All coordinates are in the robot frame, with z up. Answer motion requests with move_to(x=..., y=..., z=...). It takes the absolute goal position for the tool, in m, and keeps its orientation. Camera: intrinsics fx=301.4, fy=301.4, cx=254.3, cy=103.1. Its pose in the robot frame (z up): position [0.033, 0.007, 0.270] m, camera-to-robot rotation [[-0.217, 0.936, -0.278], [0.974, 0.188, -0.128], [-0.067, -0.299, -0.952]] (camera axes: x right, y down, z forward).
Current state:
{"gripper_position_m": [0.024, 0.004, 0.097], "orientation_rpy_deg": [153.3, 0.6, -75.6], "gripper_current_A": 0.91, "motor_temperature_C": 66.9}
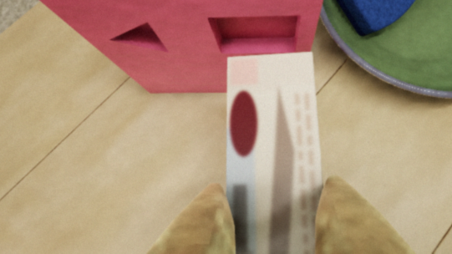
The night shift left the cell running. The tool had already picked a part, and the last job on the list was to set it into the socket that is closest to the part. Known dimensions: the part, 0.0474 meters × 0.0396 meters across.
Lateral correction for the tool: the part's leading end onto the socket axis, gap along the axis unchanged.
move_to(x=0.026, y=-0.005, z=0.101)

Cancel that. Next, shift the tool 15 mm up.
move_to(x=0.024, y=0.004, z=0.112)
